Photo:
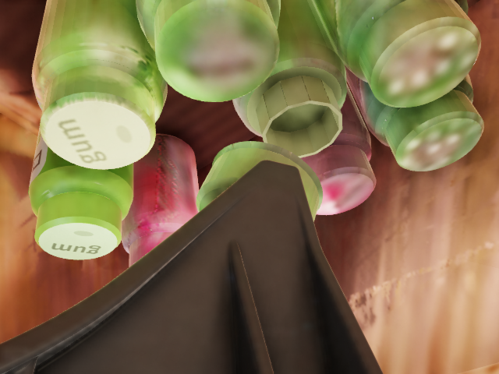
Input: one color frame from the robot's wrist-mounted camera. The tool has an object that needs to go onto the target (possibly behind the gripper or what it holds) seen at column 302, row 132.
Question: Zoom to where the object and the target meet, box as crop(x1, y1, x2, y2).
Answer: crop(90, 20, 390, 320)
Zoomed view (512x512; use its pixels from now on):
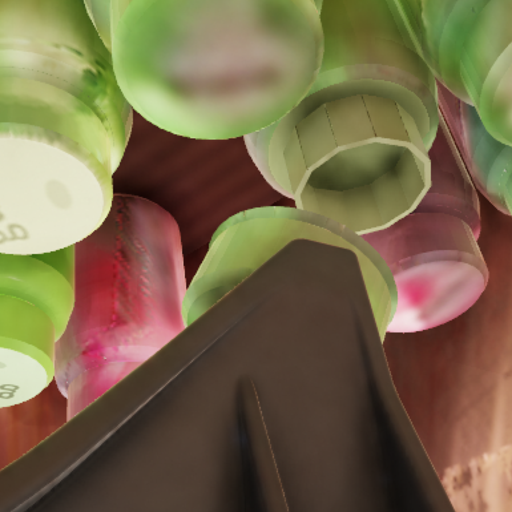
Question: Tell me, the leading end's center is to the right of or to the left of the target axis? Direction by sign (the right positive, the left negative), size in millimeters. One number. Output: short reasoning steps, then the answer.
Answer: Leading end at (299, 283), target at (363, 190)
Gap along the axis ≈ 26.1 mm
Pushed straight on, it lands at (278, 187)
Its miss has a component of 81.2 px to the left
Scale that way ≈ 4.52 px/mm
Offset = 81.2 / 4.52 = 18.0 mm
So: -18.0
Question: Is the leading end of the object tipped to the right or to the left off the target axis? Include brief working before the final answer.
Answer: Leading end at (299, 283)
10 mm back along its center line: (284, 320)
If it were straight, that would be at (309, 325)
The difference has a component of 22.6 px to the left
At about 5.26 px/mm, that's 22.6 / 5.26 = 4.3 mm
Its rear end leans asin(4.3 / 10) = 25° that way, so its leading end points to the right
So: Right
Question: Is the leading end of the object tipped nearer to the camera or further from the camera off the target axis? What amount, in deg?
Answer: 13 deg further
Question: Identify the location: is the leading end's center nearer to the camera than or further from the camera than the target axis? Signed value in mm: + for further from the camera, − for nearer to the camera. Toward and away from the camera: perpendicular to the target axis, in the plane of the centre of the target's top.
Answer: -8.8
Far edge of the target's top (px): (371, 232)
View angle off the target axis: 49 deg
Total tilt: 28 deg
